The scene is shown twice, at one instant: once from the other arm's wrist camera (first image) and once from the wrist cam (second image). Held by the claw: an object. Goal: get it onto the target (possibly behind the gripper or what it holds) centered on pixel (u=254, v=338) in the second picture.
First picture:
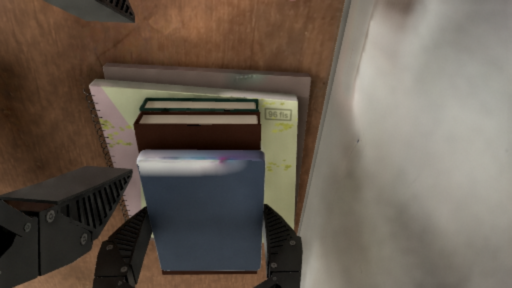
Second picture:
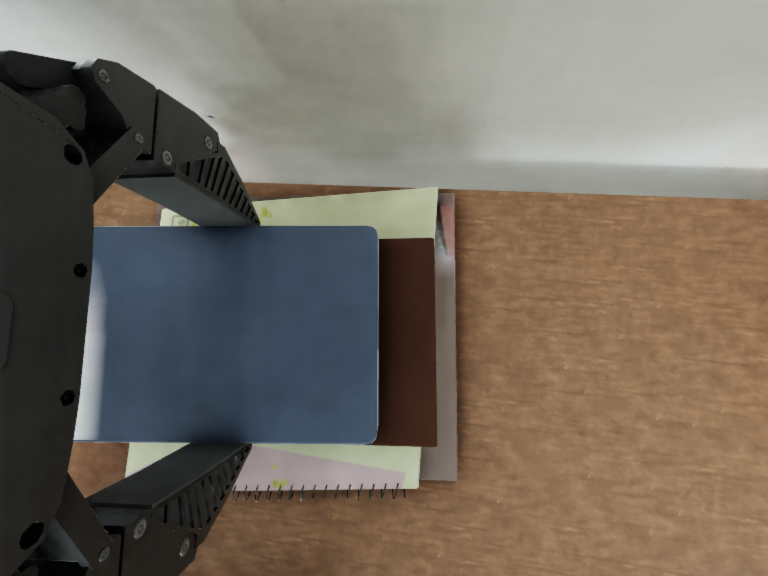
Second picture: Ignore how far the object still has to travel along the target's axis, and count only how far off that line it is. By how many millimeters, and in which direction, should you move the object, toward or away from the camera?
6.5 mm toward the camera
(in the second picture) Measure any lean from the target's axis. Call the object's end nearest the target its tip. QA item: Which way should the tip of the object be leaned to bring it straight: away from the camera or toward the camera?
The tip should be leaned 4° toward the camera.
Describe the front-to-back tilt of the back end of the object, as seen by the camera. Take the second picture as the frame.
Leaning toward the camera
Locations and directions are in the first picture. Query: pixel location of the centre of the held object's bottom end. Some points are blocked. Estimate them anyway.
(207, 212)
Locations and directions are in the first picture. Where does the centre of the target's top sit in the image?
(204, 210)
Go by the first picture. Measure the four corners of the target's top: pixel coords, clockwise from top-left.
(132, 123), (262, 124), (257, 274), (161, 275)
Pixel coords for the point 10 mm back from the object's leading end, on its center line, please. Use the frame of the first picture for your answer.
(206, 220)
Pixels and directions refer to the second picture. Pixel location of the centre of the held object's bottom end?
(233, 330)
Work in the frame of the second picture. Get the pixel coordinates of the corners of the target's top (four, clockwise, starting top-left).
(94, 243), (435, 236), (438, 448), (78, 438)
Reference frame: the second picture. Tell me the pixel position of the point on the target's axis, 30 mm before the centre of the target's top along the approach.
(224, 341)
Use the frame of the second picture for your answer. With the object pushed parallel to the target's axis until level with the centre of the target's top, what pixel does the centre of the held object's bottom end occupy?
(242, 330)
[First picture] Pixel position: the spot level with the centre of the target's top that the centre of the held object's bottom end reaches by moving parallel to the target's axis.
(208, 205)
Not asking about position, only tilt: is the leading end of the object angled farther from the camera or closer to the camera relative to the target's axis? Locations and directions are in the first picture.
Closer
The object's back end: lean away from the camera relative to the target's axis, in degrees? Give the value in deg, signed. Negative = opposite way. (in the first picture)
4
